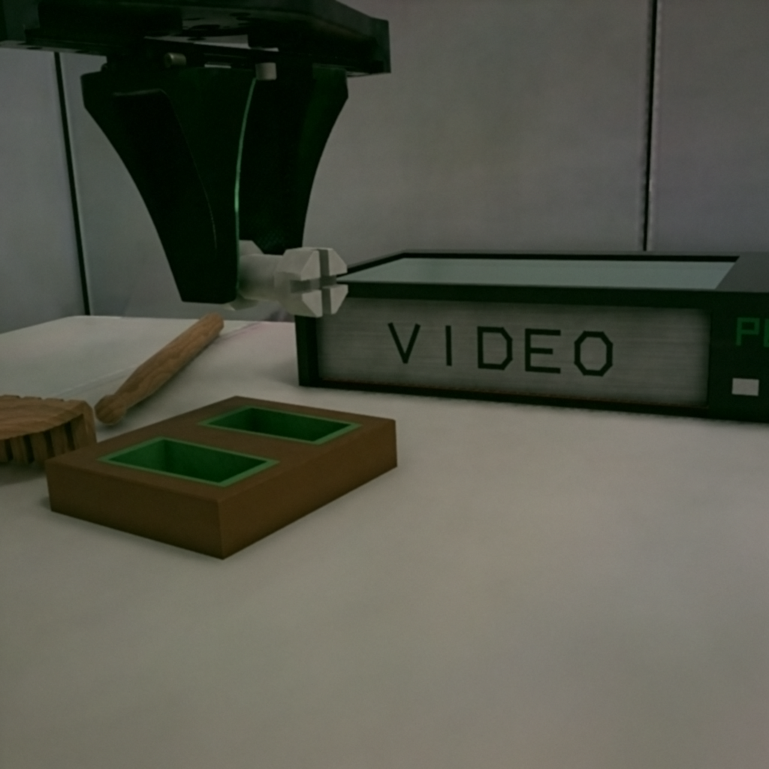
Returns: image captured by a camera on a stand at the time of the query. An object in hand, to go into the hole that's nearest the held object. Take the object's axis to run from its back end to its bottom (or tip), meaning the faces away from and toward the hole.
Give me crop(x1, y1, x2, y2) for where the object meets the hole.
crop(130, 230, 440, 540)
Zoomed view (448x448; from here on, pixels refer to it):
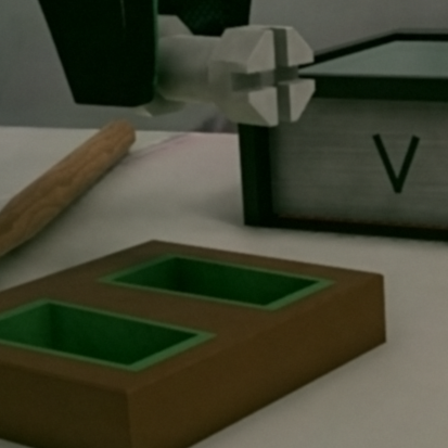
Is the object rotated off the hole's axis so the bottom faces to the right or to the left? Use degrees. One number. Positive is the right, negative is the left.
0
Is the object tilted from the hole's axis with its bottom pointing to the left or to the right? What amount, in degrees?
0°
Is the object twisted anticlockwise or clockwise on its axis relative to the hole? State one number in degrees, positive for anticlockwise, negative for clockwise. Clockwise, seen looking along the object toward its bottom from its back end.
-7
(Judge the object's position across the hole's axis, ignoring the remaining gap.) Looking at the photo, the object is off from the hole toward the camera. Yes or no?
Yes
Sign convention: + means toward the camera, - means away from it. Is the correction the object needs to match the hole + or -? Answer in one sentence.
The correction is -.
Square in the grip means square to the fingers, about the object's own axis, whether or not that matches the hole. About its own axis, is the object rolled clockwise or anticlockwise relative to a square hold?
Clockwise
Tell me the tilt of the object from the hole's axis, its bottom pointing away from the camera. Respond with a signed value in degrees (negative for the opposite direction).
0
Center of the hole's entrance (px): (215, 280)
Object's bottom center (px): (213, 119)
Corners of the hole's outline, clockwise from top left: (110, 280), (175, 256), (323, 280), (261, 307)
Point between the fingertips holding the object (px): (154, 93)
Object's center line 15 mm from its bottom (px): (208, 52)
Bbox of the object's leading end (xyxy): [133, 107, 295, 131]
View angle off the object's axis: 81°
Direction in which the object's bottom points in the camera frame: [0.04, 0.97, 0.25]
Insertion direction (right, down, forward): [0.04, 0.97, 0.24]
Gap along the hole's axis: 39.6 mm
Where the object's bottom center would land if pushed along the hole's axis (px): (225, 288)
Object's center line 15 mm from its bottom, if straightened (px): (208, 52)
